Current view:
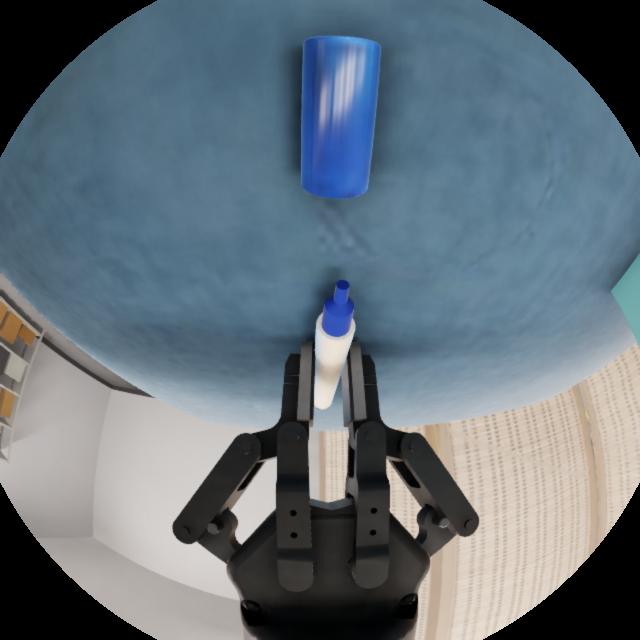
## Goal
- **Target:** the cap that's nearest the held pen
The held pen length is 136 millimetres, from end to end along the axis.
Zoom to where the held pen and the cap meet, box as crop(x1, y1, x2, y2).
crop(240, 130, 450, 340)
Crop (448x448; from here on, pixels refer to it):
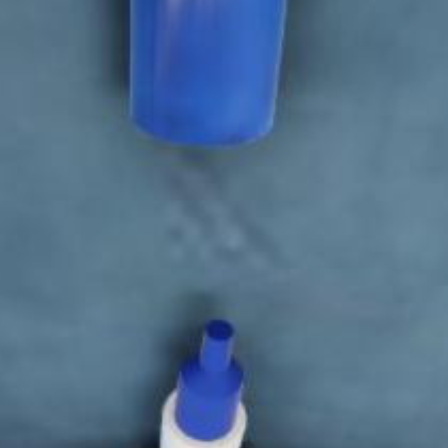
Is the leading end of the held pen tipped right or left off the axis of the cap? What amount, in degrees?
right, 1 degree
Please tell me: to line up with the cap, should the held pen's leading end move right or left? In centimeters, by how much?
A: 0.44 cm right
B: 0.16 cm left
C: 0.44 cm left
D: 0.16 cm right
C
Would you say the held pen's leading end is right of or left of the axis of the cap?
right
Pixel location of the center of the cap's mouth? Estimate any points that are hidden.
(201, 114)
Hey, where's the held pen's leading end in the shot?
(219, 330)
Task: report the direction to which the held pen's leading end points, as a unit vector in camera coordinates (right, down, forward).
[0.04, -0.55, -0.83]
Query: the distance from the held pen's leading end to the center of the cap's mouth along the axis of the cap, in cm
3.19 cm
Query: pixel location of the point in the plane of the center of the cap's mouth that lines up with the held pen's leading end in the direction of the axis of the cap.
(246, 120)
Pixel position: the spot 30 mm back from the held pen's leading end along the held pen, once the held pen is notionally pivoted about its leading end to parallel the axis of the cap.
(204, 438)
